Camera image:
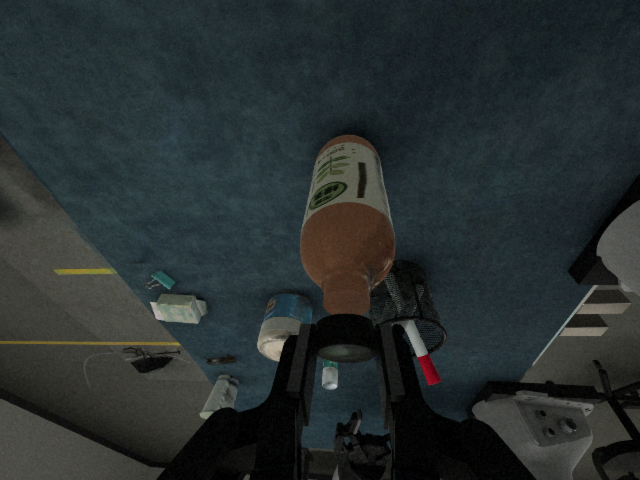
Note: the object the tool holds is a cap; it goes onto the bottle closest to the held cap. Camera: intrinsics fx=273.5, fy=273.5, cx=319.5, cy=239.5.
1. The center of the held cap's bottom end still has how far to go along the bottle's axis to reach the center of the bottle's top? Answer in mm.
14.6 mm
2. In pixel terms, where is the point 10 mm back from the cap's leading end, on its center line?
(345, 345)
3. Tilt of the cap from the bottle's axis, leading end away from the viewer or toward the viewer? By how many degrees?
9° toward
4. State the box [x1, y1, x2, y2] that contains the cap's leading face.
[315, 311, 375, 337]
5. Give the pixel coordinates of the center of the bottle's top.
(346, 305)
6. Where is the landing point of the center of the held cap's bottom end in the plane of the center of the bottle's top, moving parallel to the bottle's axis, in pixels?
(345, 301)
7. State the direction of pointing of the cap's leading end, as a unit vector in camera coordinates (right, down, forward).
[0.08, -0.75, 0.66]
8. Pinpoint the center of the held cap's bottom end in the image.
(345, 325)
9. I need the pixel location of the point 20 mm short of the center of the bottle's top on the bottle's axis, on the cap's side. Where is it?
(346, 338)
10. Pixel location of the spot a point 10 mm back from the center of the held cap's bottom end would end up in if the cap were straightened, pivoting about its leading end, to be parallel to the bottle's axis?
(345, 343)
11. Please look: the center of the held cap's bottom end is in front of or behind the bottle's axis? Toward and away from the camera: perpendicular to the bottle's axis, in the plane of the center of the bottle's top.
in front
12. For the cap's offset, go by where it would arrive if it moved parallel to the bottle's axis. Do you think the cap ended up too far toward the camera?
Yes
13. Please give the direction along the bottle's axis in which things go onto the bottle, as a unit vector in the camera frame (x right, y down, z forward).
[0.08, -0.64, 0.76]
